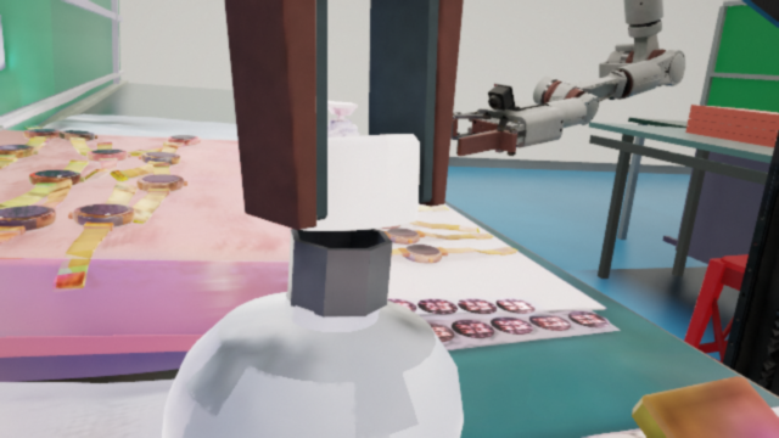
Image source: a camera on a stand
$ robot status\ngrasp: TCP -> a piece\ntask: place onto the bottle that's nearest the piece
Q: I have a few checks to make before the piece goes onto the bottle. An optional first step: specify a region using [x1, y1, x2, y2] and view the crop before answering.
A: [250, 110, 480, 340]
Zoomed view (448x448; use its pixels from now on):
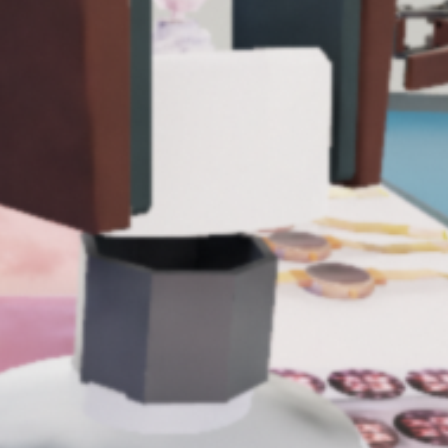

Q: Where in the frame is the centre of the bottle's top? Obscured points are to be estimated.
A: (177, 246)

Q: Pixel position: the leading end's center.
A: (207, 219)

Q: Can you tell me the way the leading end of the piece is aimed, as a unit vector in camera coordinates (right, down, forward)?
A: [0.06, 0.99, 0.11]

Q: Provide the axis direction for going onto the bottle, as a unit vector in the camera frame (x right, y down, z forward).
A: [-0.09, 0.97, 0.24]

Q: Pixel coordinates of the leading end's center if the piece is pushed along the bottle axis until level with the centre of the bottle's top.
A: (205, 248)

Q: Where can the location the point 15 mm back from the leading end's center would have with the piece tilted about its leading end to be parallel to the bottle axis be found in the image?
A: (217, 90)

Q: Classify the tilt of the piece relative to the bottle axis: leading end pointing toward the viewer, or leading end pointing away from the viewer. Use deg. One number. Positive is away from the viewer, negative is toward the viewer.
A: -8

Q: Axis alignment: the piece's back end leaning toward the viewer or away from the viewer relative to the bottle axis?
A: away
